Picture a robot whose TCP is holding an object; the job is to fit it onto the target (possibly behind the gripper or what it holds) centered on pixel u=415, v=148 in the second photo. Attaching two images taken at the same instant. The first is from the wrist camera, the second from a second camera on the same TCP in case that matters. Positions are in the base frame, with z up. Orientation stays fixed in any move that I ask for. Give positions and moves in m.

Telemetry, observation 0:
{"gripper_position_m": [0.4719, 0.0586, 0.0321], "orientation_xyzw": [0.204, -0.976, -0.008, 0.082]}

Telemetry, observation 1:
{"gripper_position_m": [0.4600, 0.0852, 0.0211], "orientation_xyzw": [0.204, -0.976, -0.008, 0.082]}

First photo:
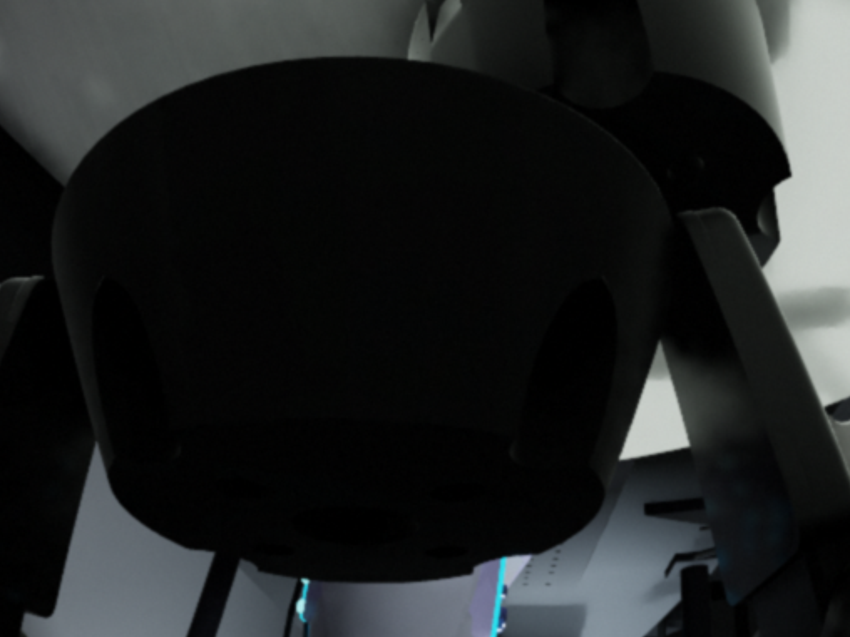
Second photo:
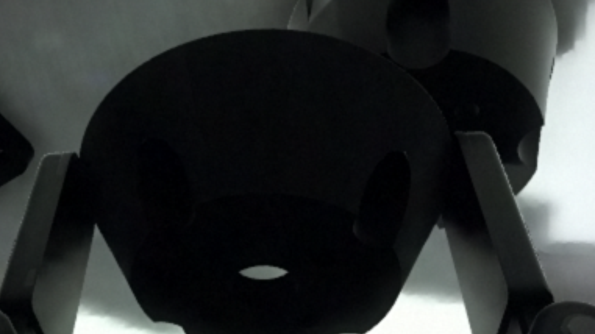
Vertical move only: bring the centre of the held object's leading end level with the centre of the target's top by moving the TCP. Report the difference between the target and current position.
[0.0000, 0.0000, -0.0150]
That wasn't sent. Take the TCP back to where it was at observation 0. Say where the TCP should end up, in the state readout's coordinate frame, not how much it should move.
[0.4719, 0.0586, 0.0321]
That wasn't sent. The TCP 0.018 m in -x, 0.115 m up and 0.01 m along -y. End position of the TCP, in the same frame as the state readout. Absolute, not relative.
[0.4420, 0.0752, 0.1361]
